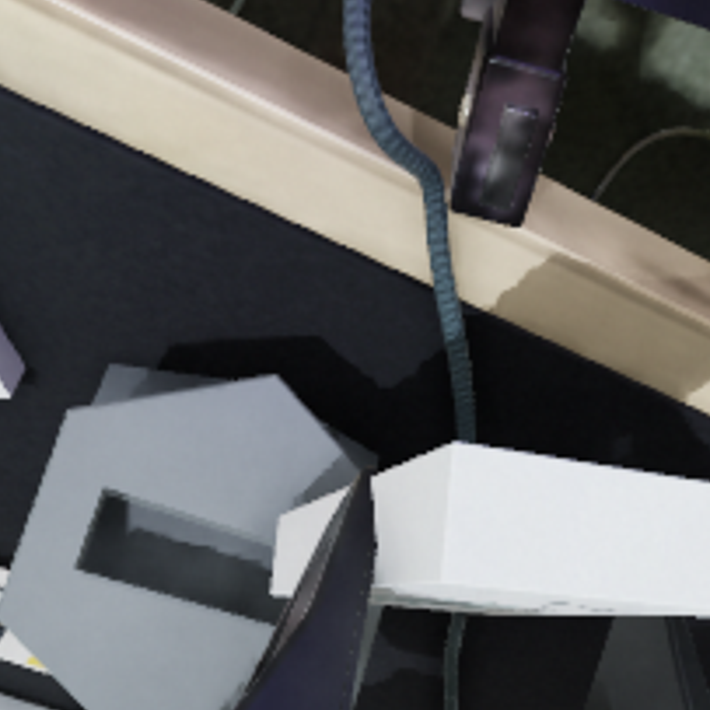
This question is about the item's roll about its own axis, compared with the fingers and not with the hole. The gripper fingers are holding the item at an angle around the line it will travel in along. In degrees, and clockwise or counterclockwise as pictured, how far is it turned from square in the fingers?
12 degrees, counterclockwise

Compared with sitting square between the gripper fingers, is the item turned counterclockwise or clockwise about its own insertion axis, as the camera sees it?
Counterclockwise

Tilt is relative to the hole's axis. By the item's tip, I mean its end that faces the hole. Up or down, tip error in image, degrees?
Down 2°

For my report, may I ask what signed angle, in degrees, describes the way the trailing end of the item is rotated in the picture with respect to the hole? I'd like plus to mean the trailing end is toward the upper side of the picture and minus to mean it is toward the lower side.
+2°

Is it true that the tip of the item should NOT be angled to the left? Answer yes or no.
yes

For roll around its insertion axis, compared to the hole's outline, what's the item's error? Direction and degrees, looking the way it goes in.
Counterclockwise 11°

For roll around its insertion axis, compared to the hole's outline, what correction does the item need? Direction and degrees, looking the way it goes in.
Clockwise 11°

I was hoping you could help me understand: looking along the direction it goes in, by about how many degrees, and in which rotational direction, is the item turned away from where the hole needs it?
11° counterclockwise

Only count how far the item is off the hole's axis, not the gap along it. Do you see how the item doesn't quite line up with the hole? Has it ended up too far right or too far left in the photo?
It's ended up too far right.

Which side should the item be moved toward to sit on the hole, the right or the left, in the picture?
left
